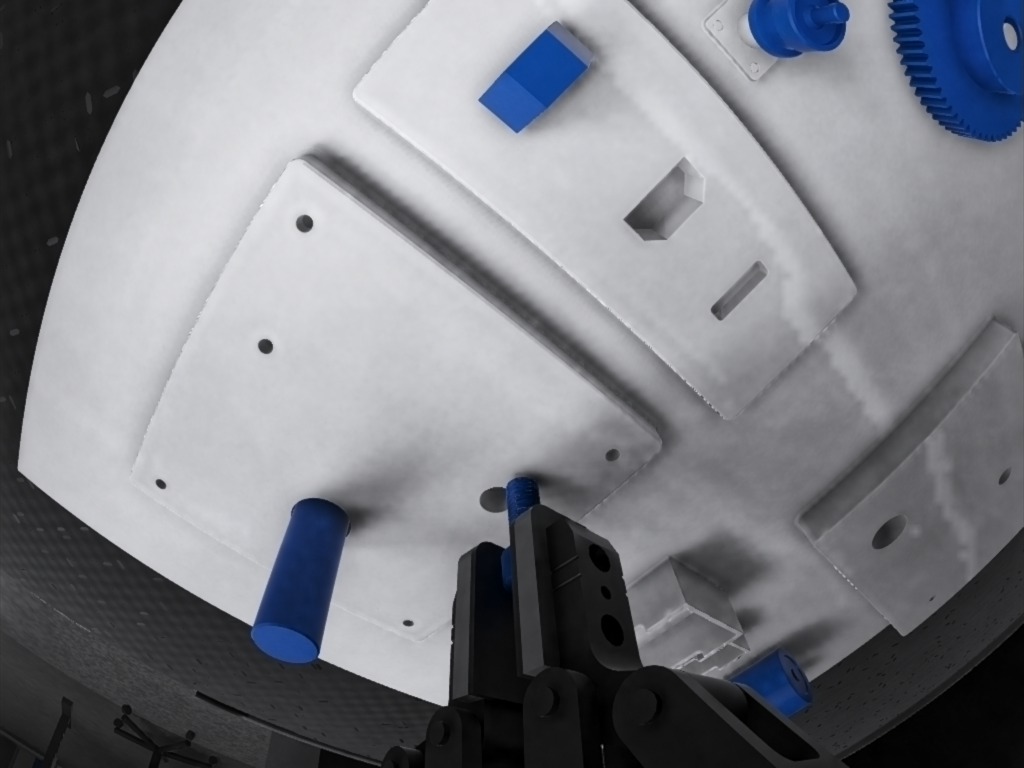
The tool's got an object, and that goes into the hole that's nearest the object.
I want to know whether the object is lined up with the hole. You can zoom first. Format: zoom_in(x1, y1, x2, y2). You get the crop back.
zoom_in(440, 400, 590, 550)
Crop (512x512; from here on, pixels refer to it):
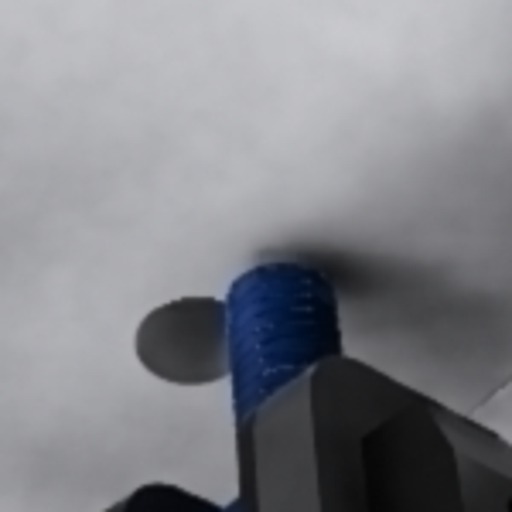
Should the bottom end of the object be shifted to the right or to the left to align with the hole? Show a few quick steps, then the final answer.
Leading end at [279, 294], hole at [194, 342]
Gap along the axis ≈ 1.5 mm
Pushed straight in, it lands at [277, 281]
Its miss has a component of 88.7 px to the right
Scale that way ≈ 13.22 px/mm
Offset = 88.7 / 13.22 = 6.7 mm
Answer: left
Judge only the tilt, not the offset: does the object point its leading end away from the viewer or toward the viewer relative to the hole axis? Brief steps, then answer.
If it were straight, the object would be seen about 40° from end-on
It's seen about 51° from end-on
Its rear end leans 51 - 40 = 11° away from the viewer, so its leading end points toward the viewer
Answer: toward
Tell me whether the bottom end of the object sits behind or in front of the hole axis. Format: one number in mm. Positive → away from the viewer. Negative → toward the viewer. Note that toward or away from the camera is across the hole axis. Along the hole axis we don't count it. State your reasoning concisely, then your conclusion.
Leading end at [279, 294], hole at [194, 342]
Gap along the axis ≈ 1.5 mm
Pushed straight in, it lands at [277, 281]
Its miss has a component of 53.0 px toward the viewer
Scale that way ≈ 9.99 px/mm
Offset = 53.0 / 9.99 = 5.3 mm
Answer: -5.3
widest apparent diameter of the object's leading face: 111 px
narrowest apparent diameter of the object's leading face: 69 px
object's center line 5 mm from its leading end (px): [285, 347]
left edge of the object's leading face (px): [223, 299]
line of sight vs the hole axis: 41 degrees
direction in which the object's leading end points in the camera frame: [-0.07, -0.64, 0.77]
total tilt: 11 degrees
